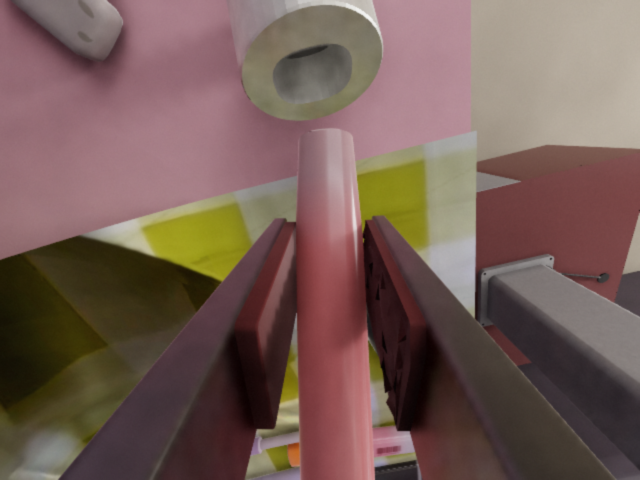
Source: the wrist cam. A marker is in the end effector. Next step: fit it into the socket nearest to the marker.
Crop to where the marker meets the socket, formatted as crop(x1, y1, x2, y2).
crop(90, 0, 450, 360)
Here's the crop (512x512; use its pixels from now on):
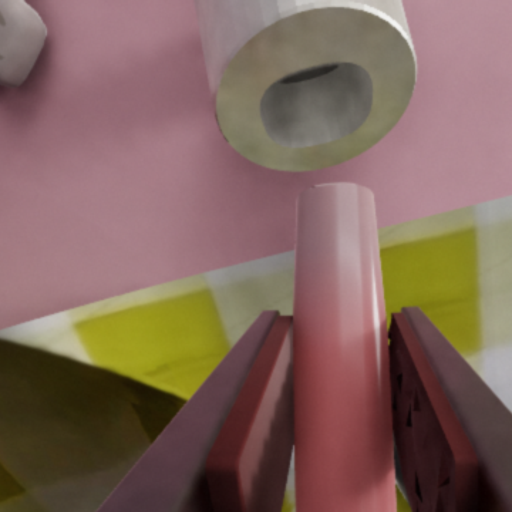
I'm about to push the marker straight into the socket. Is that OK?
Not yet. Tilt the marker's tail end 9.8 degrees right, pivoting on its leading end. Move the marker 5.9 mm towards the camera. Then slide it straight in.
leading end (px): (334, 195)
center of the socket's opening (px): (317, 110)
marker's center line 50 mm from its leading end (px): (343, 438)
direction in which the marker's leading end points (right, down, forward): [-0.03, -0.99, 0.11]
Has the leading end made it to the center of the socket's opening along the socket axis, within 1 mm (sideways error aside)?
no
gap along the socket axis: 15.1 mm
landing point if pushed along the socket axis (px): (320, 131)
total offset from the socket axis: 5.9 mm
